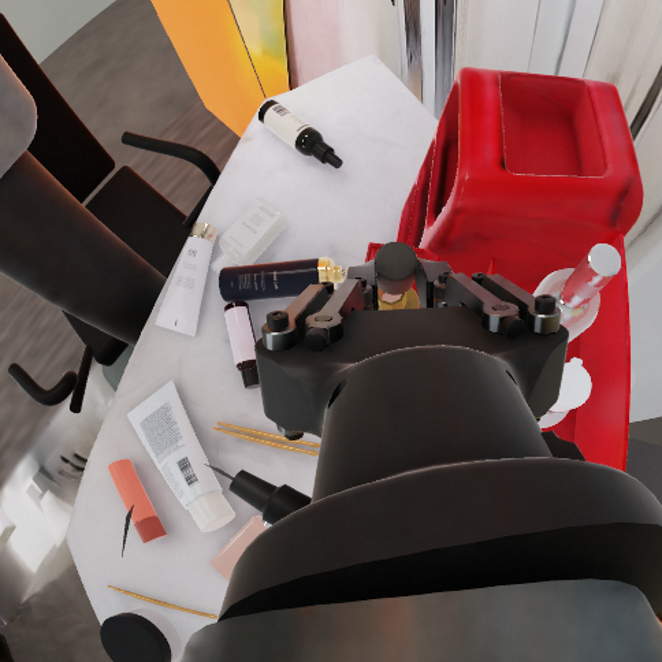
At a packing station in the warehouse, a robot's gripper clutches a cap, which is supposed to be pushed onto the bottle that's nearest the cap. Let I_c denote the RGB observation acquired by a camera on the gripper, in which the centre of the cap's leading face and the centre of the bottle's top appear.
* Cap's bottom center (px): [394, 276]
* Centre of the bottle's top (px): [390, 290]
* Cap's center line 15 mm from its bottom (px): [395, 266]
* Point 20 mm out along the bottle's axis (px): [388, 278]
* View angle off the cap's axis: 21°
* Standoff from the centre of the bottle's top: 0.0106 m
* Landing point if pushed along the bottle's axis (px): [395, 283]

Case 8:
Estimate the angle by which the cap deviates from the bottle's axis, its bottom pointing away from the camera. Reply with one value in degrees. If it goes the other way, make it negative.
2

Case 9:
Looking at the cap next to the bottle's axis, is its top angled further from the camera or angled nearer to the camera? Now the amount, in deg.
2° nearer

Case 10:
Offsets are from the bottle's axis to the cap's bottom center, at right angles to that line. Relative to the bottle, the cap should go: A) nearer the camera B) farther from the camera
A
